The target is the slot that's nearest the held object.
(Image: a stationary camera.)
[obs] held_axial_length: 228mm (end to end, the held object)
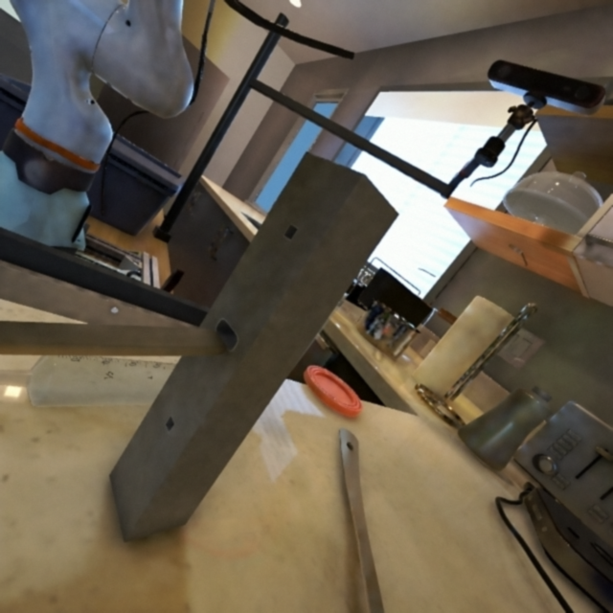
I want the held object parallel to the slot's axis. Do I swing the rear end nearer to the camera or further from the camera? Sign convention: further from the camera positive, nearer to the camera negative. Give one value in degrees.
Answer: -4

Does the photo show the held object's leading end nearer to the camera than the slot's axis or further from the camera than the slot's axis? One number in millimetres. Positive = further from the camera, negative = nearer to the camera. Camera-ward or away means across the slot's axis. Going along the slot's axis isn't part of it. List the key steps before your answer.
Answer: Leading end at (221, 342), slot at (226, 334)
Gap along the axis ≈ 0.2 mm
Pushed straight in, it lands at (222, 342)
Its miss has a component of 2.2 px further from the camera
Scale that way ≈ 1.42 px/mm
Offset = 2.2 / 1.42 = 1.5 mm
Answer: 1.5

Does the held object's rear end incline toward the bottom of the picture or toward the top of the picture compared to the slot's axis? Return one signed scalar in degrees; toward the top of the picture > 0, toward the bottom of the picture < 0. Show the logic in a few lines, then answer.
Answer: Leading end at (221, 342)
50 mm back along its center line: (86, 339)
If it were straight, that would be at (94, 316)
The difference has a component of 24.3 px toward the bottom of the picture
At about 3.2 px/mm, that's 24.3 / 3.2 = 7.6 mm
Its rear end leans asin(7.6 / 50) = 9° that way, so its leading end points toward the top of the picture
Answer: -9
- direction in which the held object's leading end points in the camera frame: [0.68, 0.10, 0.73]
